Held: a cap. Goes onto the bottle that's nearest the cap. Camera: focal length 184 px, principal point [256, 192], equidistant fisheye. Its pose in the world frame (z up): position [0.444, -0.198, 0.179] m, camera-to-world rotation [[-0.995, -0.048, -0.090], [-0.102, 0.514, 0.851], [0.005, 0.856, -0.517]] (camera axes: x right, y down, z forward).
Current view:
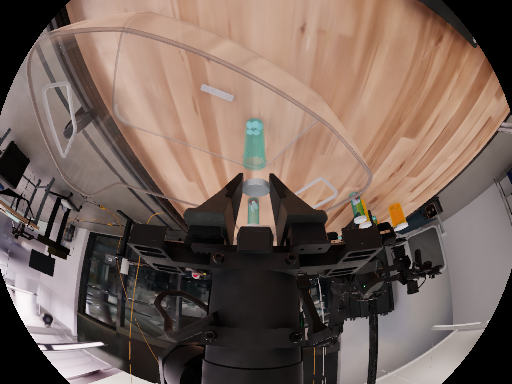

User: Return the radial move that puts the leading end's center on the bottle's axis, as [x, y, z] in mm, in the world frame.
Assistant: [2.7, -11.2, 0.0]

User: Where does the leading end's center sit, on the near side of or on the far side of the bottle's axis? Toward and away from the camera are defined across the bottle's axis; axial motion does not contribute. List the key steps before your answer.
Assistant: Leading end at [256, 185], bottle at [254, 164]
Gap along the axis ≈ 16.4 mm
Pushed straight on, it lands at [256, 171]
Its miss has a component of 7.3 px to the far side
Scale that way ≈ 0.64 px/mm
Offset = 7.3 / 0.64 = 11.4 mm
Answer: far side

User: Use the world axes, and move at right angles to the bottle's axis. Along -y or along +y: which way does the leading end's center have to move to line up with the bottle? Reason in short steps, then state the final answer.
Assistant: Move right ≈ -1.6 mm, along [-0.99, -0.10, 0.00]
Move to the far side ≈ -11.4 mm, along [-0.10, 0.99, 0.00]
y: -1.6 × -0.1 + -11.4 × 0.99 = -11.1 mm
Answer: -y

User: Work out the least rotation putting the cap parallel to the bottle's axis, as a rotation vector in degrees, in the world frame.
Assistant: [4, -1, 0]

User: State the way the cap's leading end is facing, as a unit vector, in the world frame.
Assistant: [-0.01, -0.07, -1.00]

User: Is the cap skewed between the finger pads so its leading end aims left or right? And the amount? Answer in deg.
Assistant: Unclear from this view: probably between 29° left and 5° right. A closer look or another angle would help.
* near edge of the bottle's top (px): [254, 156]
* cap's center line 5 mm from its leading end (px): [256, 189]
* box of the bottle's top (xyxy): [242, 156, 266, 171]
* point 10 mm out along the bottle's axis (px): [254, 172]
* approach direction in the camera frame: [-0.01, -0.86, 0.52]
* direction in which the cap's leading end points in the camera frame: [0.01, -0.89, 0.46]
